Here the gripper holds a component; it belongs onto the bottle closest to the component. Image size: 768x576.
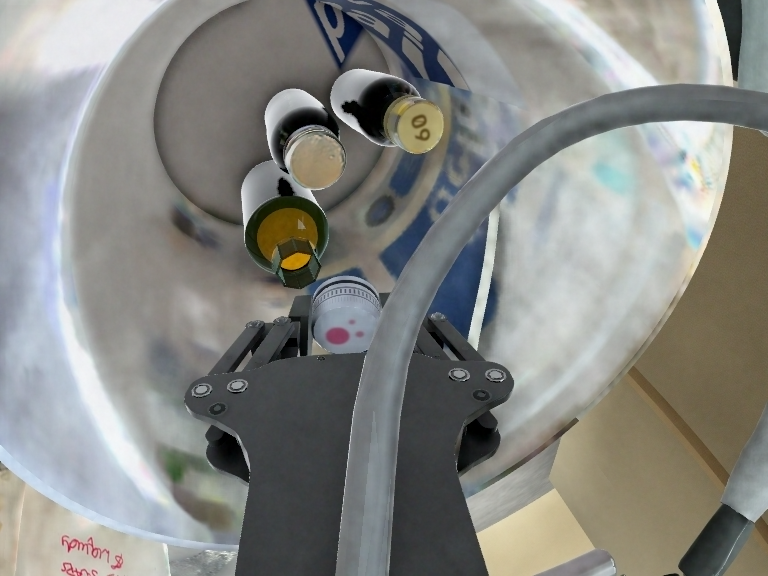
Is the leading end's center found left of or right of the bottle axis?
right

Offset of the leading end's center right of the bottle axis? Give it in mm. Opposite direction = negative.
15.0

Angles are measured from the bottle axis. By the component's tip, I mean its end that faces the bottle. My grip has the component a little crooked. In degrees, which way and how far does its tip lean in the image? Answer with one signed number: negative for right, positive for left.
-15°

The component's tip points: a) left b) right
b

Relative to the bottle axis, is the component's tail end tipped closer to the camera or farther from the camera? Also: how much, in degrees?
closer, 3°

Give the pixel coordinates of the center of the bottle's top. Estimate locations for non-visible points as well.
(298, 270)

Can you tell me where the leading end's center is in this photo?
(345, 302)

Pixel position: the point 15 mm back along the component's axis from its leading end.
(346, 326)

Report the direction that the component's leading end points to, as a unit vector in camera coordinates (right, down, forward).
[-0.09, -0.60, 0.79]

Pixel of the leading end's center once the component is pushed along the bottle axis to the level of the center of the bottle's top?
(327, 262)

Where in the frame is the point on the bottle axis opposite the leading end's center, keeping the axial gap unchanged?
(312, 313)
